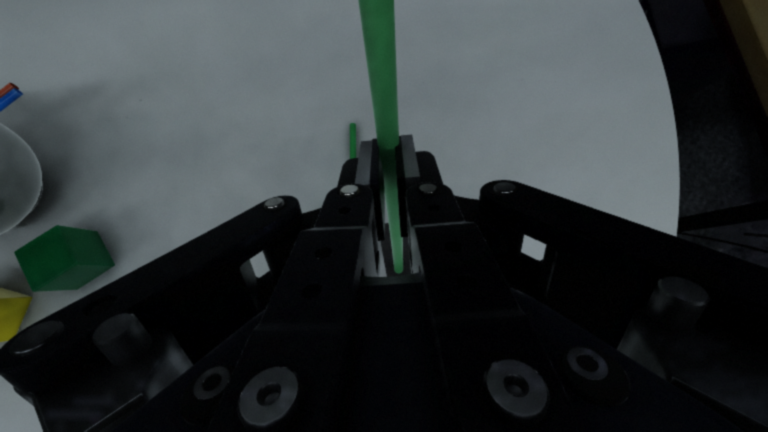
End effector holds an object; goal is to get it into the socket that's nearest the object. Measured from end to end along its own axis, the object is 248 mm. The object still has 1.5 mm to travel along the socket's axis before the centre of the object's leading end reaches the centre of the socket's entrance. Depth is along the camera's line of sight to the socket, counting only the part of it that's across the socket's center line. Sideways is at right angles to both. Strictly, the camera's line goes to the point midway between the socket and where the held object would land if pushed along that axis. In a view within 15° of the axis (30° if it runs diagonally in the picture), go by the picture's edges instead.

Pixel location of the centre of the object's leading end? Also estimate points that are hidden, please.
(398, 269)
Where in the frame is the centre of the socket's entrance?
(398, 263)
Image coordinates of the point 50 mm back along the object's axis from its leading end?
(397, 251)
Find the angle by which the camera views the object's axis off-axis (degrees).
14°
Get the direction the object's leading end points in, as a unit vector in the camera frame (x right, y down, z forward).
[0.06, 0.40, 0.91]
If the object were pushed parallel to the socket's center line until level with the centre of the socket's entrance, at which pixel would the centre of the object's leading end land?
(398, 269)
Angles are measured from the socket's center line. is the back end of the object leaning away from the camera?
no
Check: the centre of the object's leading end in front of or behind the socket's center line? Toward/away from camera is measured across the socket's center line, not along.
In front
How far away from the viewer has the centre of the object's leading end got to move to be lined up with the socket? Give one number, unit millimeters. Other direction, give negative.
5.6
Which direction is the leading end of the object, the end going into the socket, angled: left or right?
left
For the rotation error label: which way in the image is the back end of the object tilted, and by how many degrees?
Right, 6°
